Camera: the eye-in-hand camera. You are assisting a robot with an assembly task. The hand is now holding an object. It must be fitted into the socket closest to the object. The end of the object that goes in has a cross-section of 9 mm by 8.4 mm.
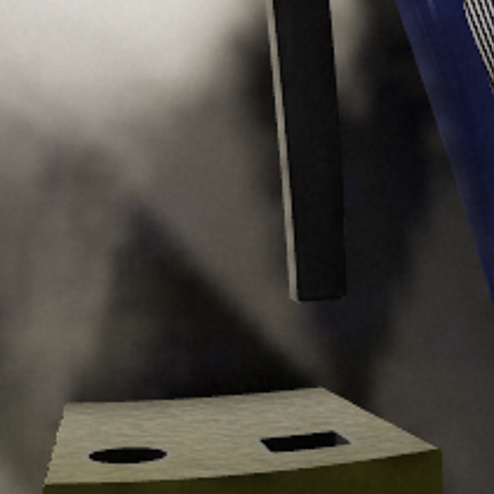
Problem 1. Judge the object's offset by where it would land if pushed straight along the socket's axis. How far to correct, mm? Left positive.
4 mm
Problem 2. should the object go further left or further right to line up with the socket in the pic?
further left
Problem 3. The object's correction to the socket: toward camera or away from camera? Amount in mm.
Away from camera, 3 mm.
